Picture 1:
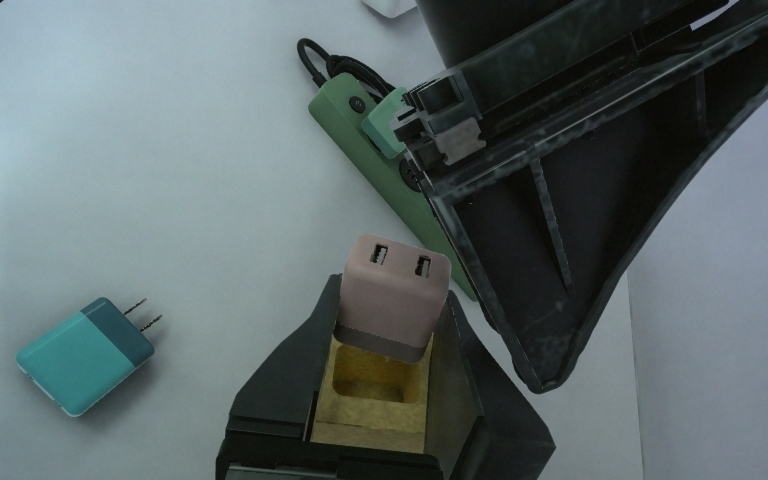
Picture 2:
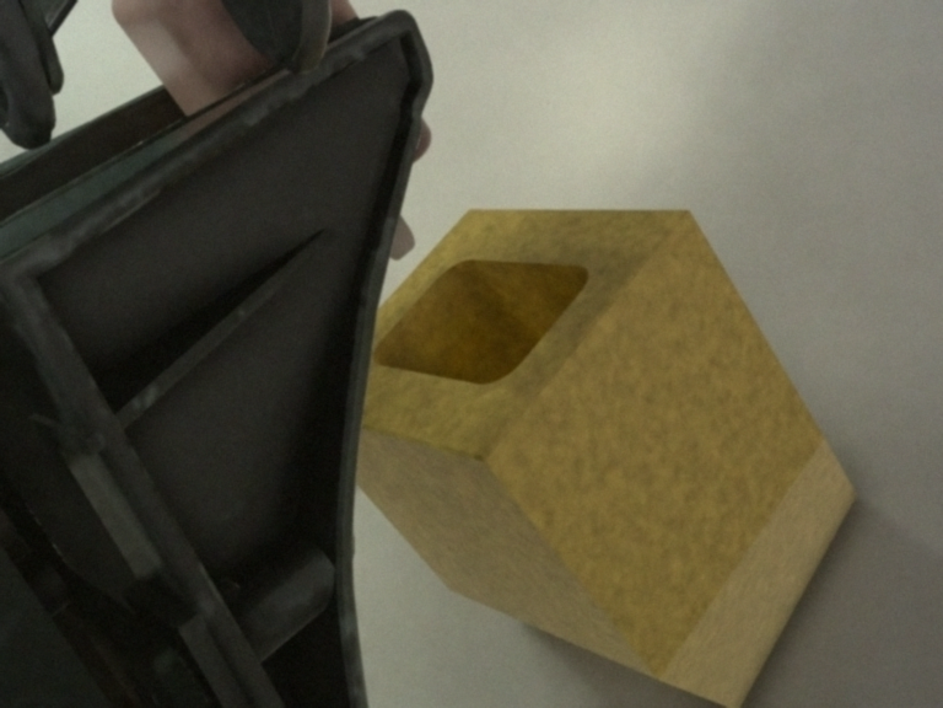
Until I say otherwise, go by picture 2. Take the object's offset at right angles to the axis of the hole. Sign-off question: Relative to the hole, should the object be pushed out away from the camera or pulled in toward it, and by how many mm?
In toward the camera, 3.1 mm
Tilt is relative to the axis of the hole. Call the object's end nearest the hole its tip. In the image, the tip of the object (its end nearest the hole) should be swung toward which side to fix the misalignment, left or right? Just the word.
right
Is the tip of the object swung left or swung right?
It's swung left.
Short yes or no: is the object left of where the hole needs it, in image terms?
Yes
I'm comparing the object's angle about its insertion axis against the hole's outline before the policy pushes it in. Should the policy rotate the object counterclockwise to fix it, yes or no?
Yes.
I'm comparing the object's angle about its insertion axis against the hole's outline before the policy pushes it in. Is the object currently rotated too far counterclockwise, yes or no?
No.
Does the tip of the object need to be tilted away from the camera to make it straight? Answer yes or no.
yes
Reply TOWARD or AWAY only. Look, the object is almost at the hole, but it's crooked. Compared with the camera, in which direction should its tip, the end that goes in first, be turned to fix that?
AWAY
